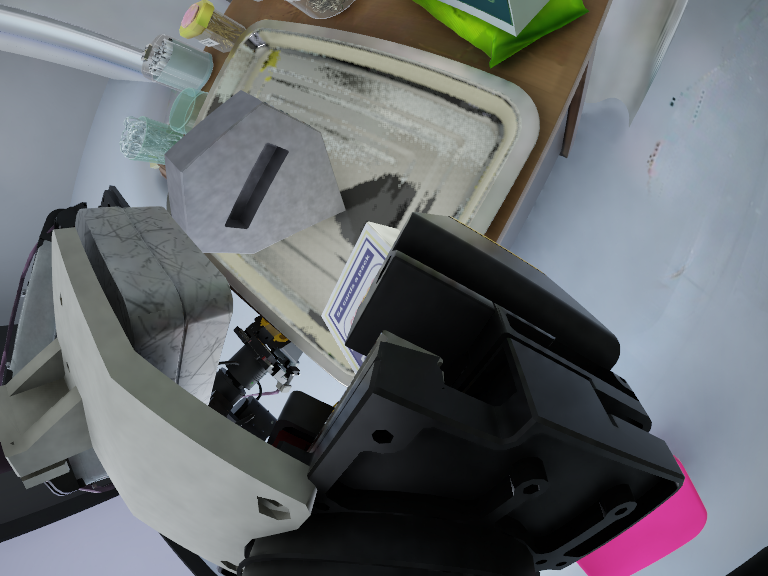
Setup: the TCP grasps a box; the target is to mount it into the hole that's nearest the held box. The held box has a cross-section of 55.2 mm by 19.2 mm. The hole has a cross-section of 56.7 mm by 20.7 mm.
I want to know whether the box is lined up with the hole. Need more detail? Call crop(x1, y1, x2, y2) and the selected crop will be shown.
crop(200, 110, 470, 380)
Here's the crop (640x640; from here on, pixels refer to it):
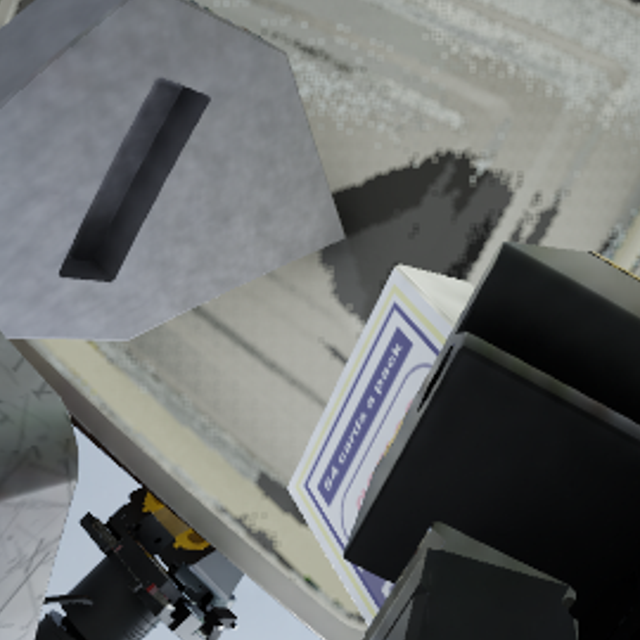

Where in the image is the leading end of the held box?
[372, 387]

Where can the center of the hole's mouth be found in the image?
[132, 185]

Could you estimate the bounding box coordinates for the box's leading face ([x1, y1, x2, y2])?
[283, 260, 468, 491]

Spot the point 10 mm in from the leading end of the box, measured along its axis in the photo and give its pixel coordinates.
[394, 416]

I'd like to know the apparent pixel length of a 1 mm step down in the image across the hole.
4.0

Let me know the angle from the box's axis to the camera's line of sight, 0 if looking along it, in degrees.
46

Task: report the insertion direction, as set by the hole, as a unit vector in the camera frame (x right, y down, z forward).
[-0.74, -0.61, 0.29]

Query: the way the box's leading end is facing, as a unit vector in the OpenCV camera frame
[-0.49, -0.60, 0.64]

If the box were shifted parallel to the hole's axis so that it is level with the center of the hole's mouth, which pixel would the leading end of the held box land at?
[132, 185]

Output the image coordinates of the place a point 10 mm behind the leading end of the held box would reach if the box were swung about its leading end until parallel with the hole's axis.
[408, 417]

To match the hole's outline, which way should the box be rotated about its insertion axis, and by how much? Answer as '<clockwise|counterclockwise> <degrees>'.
clockwise 9

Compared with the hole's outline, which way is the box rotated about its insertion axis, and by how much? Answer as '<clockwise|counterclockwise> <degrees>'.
counterclockwise 9

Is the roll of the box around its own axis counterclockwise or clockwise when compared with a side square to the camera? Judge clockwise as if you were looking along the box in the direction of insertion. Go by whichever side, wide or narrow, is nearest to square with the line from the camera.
counterclockwise

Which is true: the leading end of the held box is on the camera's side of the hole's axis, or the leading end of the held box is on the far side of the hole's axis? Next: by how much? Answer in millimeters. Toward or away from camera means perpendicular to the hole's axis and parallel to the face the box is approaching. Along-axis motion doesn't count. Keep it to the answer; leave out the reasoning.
0.2 mm to the camera's side

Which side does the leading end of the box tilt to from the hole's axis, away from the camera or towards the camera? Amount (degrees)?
23 degrees away

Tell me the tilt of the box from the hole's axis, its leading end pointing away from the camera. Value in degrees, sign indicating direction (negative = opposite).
+23
